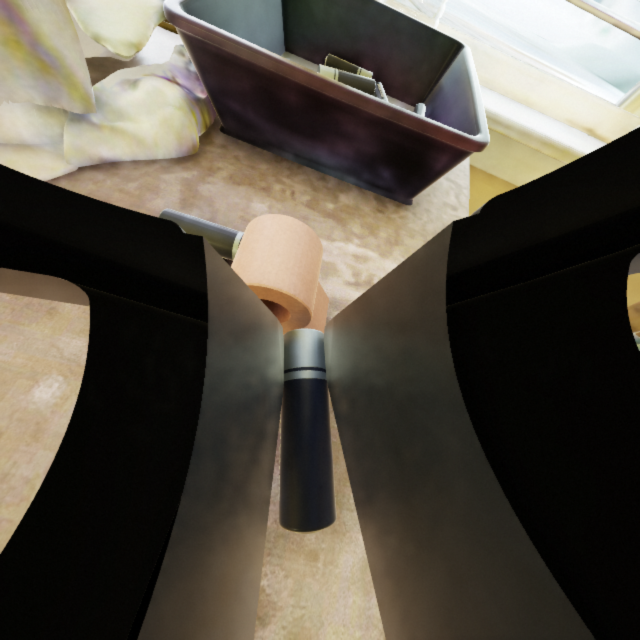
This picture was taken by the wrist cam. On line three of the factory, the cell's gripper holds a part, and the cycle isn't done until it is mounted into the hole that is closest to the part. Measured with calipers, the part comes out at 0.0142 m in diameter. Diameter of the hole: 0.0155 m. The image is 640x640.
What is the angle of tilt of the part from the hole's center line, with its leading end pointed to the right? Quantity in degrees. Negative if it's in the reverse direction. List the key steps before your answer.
Leading end at [303, 333]
50 mm back along its center line: [308, 524]
If it were straight, that would be at [269, 524]
The difference has a component of 38.1 px to the right
At about 4.13 px/mm, that's 38.1 / 4.13 = 9.2 mm
Its rear end leans asin(9.2 / 50) = 11° that way, so its leading end points to the left
Answer: -11

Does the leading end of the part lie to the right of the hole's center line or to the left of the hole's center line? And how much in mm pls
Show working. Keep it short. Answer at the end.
Leading end at [303, 333], hole at [266, 311]
Gap along the axis ≈ 3.5 mm
Pushed straight in, it lands at [305, 323]
Its miss has a component of 40.4 px to the right
Scale that way ≈ 3.05 px/mm
Offset = 40.4 / 3.05 = 13.2 mm
Answer: 13.2 mm right
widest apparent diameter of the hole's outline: 49 px
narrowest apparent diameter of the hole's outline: 21 px
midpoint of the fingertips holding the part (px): [301, 340]
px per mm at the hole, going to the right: 3.2
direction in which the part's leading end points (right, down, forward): [-0.05, -0.90, 0.43]
